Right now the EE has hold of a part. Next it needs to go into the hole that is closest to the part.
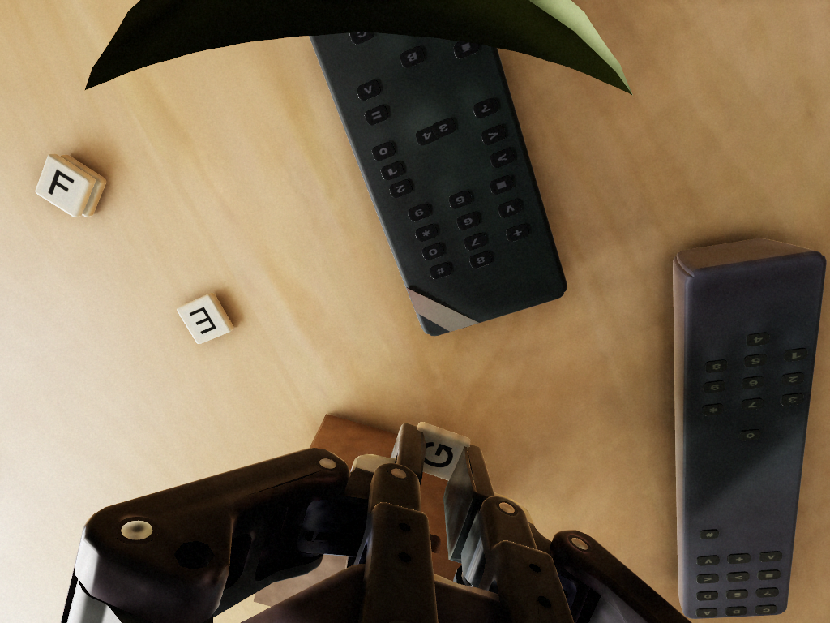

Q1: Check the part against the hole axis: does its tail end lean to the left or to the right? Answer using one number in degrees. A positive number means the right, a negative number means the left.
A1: 4
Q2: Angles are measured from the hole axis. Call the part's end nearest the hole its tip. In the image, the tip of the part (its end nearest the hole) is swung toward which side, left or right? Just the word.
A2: left
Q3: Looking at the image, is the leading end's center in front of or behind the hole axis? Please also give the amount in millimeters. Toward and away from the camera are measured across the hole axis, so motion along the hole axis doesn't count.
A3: 6 mm behind
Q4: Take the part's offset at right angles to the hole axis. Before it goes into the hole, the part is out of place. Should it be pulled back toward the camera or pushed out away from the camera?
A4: Pulled back
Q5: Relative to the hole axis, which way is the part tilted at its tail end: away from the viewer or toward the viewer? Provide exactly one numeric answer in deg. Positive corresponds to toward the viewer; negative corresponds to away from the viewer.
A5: 6
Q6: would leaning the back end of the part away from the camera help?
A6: yes
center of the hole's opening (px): (410, 536)
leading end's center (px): (428, 470)
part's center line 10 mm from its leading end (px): (437, 450)
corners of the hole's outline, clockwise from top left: (381, 519), (441, 536), (439, 554), (378, 536)
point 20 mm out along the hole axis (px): (425, 494)
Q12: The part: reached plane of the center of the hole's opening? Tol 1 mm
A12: no
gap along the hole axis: 25 mm
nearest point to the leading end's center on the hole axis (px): (429, 482)
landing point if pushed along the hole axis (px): (409, 524)
